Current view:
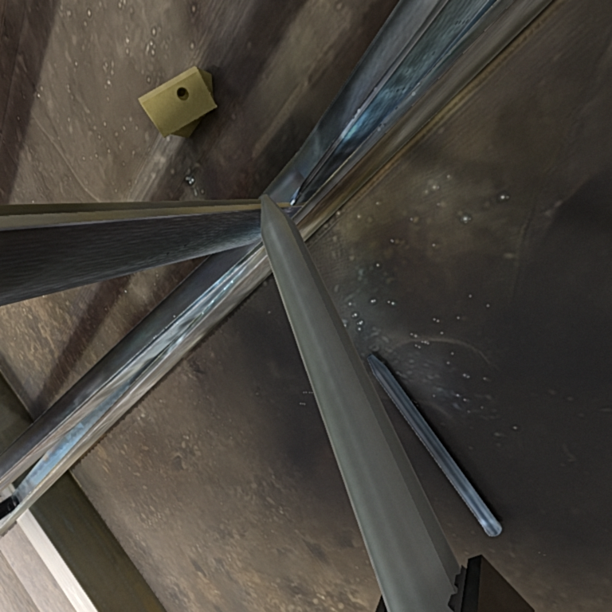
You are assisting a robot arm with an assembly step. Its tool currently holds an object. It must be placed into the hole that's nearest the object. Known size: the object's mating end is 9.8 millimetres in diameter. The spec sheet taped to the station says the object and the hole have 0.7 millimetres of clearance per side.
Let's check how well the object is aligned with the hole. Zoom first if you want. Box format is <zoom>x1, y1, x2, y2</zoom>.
<zoom>110, 10, 340, 240</zoom>
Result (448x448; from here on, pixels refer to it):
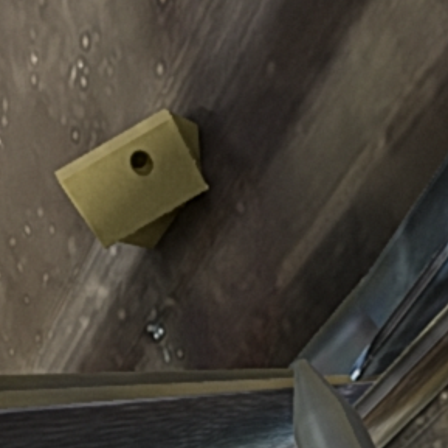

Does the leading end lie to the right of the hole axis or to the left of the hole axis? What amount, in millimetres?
0 mm
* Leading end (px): (301, 364)
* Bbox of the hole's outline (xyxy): [129, 149, 153, 176]
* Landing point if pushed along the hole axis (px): (142, 163)
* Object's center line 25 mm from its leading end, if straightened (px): (335, 408)
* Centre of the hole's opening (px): (141, 163)
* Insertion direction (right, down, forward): [-0.44, -0.66, 0.61]
